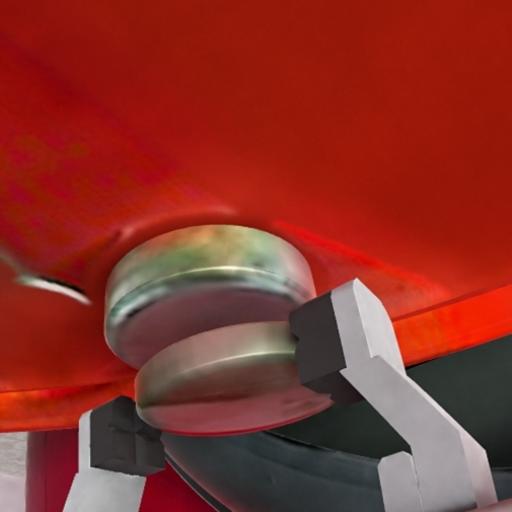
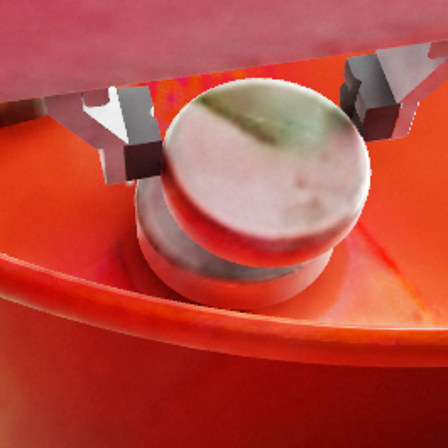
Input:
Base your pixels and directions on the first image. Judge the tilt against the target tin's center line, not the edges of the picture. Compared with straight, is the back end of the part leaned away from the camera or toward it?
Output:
Away from the camera
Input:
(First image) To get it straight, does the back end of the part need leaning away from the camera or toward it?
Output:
Toward the camera
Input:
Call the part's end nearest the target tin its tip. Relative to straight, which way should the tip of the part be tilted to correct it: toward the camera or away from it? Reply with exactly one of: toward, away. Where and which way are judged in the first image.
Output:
away
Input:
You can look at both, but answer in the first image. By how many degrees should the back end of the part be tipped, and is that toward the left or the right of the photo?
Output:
3°, toward the left.
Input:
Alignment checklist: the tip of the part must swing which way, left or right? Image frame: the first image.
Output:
right
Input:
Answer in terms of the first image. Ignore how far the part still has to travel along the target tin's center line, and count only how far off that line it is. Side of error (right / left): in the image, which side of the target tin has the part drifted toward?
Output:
Right
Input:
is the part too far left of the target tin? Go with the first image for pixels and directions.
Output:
no
